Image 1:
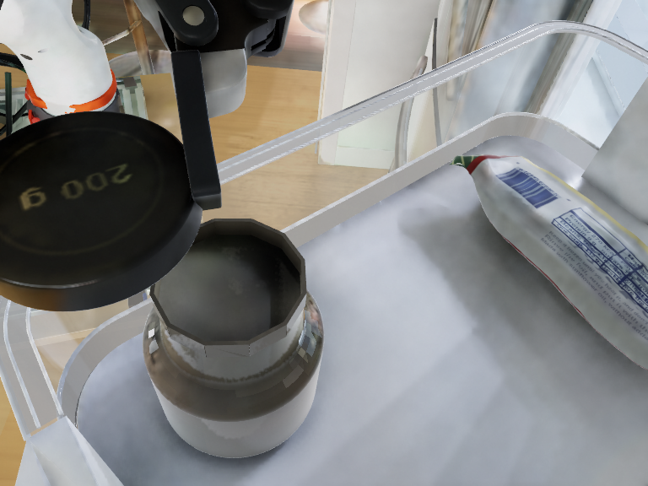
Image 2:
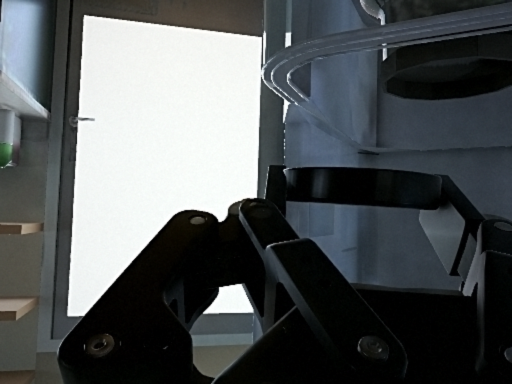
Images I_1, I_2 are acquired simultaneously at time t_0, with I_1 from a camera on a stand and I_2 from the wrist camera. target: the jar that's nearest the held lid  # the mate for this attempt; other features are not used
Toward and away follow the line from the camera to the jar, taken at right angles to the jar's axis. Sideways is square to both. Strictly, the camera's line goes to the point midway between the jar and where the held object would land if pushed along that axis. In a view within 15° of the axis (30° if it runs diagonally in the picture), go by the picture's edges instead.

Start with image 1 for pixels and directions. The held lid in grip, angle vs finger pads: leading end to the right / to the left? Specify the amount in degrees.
0°
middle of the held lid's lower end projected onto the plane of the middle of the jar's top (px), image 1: (122, 290)
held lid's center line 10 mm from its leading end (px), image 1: (79, 190)
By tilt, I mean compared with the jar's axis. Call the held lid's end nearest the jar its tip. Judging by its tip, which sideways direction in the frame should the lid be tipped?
Left
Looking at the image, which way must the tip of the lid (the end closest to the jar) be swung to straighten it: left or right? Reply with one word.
left
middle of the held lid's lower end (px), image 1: (91, 215)
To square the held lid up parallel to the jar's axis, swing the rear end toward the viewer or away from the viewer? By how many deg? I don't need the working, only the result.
away, 1°
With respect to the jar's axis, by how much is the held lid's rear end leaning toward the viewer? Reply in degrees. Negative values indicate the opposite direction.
1
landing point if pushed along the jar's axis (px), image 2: (360, 79)
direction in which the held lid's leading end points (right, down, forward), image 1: [-0.06, 0.58, 0.81]
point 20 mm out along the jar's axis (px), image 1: (226, 239)
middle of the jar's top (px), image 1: (230, 276)
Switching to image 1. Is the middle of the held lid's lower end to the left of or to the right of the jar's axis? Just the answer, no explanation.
left
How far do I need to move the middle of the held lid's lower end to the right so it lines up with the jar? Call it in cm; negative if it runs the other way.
3.42
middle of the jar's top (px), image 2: (450, 82)
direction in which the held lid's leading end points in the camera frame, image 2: [0.06, -1.00, 0.02]
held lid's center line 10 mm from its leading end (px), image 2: (356, 200)
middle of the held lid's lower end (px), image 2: (358, 174)
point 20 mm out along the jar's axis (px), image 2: (449, 133)
